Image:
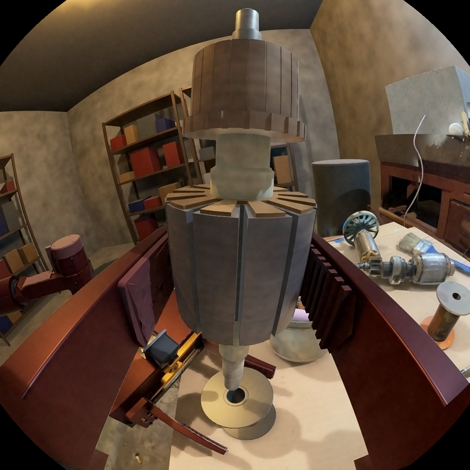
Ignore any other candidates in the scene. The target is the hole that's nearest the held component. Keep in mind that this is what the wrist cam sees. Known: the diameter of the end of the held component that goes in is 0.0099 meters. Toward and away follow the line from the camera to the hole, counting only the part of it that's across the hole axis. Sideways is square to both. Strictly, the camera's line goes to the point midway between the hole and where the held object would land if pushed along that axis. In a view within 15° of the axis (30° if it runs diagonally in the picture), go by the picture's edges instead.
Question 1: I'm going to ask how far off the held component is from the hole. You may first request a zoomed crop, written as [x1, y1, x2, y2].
[190, 330, 290, 430]
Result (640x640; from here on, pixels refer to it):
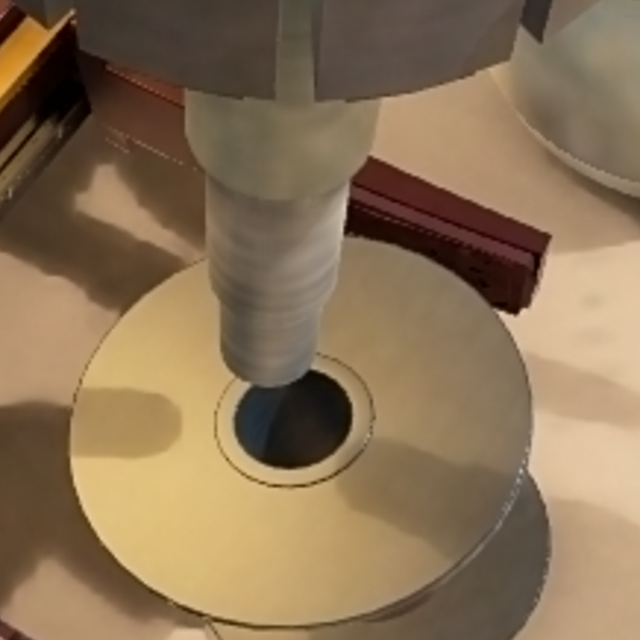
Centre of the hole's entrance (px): (293, 417)
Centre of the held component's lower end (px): (268, 350)
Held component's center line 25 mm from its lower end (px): (274, 241)
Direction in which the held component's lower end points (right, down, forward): [-0.03, 0.92, 0.38]
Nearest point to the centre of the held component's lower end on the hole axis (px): (253, 347)
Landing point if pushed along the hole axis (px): (306, 420)
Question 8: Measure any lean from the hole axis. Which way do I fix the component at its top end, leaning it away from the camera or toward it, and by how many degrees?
Away from the camera, 6°
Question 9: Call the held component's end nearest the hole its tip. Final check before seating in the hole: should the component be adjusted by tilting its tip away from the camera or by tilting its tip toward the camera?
It should be adjusted by tilting its tip 6° toward the camera.
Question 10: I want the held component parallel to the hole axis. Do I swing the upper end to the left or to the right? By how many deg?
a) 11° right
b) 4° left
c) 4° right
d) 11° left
d
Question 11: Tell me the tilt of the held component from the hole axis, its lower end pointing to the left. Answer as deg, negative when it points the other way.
11
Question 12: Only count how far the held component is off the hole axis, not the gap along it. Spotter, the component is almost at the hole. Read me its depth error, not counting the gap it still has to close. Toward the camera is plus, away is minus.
+1.0 mm
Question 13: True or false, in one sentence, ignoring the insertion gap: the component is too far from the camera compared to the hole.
False, it is not too far from the camera.
